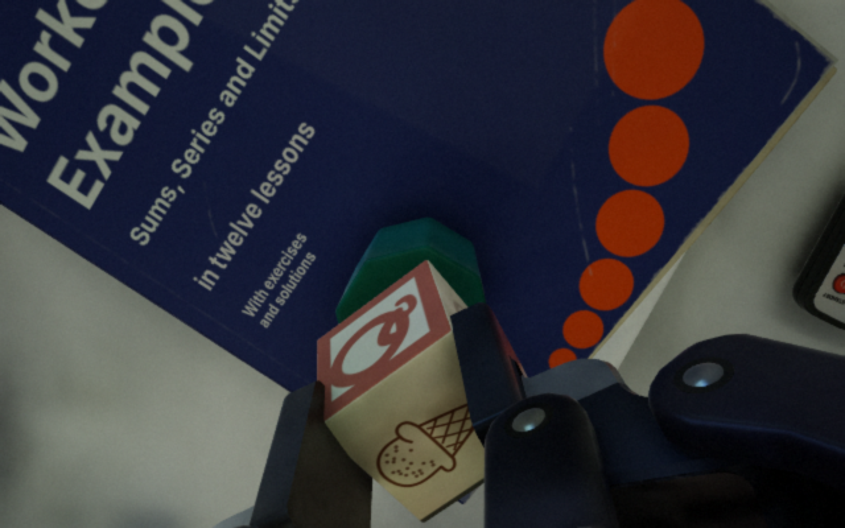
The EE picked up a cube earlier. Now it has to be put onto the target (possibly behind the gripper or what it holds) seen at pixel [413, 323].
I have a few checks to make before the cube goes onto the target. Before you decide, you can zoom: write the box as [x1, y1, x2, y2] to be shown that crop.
[230, 90, 600, 460]
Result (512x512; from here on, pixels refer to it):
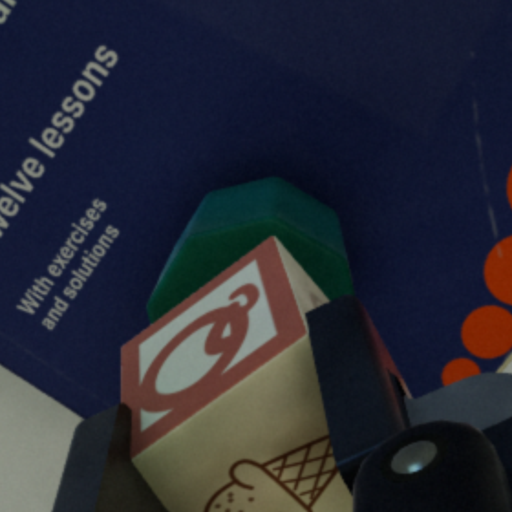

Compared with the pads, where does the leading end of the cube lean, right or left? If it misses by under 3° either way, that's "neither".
neither

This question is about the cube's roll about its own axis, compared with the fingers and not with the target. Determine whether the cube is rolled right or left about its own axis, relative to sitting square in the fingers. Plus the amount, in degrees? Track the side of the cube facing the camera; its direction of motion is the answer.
10.6° left

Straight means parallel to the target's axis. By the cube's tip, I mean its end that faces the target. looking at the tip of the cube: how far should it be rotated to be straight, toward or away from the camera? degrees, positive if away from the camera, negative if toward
+9.9°

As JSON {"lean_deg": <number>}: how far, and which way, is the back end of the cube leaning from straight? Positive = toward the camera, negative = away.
{"lean_deg": -9.9}

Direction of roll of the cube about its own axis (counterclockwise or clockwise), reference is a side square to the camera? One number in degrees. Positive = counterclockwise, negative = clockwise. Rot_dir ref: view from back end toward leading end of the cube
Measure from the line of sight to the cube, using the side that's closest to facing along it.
25.4

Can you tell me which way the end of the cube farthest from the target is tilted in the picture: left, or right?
Right

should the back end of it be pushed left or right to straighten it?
left

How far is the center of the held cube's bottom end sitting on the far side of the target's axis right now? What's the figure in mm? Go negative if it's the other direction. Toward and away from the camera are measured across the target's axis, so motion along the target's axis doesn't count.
-4

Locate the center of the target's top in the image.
(254, 323)

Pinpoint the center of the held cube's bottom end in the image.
(257, 358)

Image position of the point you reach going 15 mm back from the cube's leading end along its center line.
(271, 415)

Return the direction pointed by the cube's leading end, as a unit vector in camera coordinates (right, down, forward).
[-0.14, -0.42, 0.90]

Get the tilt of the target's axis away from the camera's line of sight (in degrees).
19.6

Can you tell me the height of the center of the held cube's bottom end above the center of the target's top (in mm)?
28

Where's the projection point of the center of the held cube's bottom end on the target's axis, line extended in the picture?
(249, 384)

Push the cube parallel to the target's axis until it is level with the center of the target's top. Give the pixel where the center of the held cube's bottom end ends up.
(261, 301)
